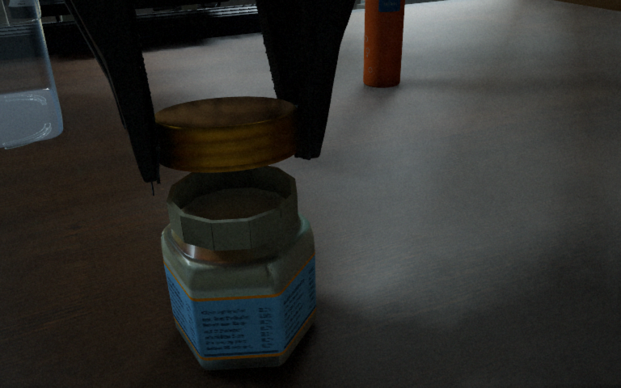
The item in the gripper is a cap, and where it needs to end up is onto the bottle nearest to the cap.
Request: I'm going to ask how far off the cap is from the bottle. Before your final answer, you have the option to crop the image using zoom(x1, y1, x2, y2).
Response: zoom(140, 50, 370, 280)
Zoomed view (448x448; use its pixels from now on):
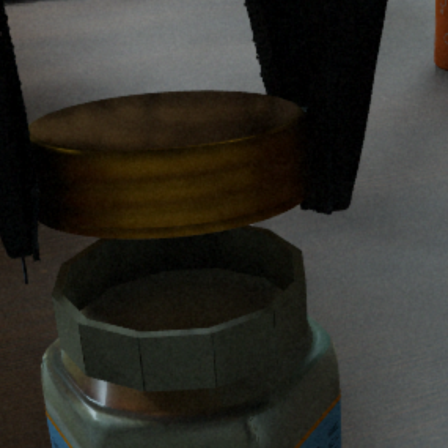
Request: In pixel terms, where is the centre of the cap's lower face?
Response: x=173, y=194
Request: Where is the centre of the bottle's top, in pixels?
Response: x=181, y=272
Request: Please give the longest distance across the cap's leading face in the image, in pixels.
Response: 286 px
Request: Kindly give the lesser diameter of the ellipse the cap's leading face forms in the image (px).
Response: 79 px
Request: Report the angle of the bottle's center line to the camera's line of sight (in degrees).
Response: 63 degrees
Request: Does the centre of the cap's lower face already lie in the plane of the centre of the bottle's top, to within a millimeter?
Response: no
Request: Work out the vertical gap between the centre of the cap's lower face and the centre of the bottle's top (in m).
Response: 0.0069 m
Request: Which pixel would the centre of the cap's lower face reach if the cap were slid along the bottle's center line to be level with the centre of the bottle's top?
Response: x=177, y=236
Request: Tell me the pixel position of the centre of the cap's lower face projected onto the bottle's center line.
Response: x=176, y=227
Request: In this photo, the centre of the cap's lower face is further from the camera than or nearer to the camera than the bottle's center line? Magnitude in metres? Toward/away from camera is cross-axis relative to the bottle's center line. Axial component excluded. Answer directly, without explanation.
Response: further, 0.0116 m
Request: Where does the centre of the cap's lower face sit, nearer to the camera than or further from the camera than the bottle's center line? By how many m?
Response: further, 0.0116 m
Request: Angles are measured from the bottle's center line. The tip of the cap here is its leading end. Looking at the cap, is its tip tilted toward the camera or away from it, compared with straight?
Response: toward
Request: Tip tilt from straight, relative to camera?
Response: 7° toward the camera.
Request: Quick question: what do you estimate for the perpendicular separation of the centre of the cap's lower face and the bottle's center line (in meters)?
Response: 0.0116 m
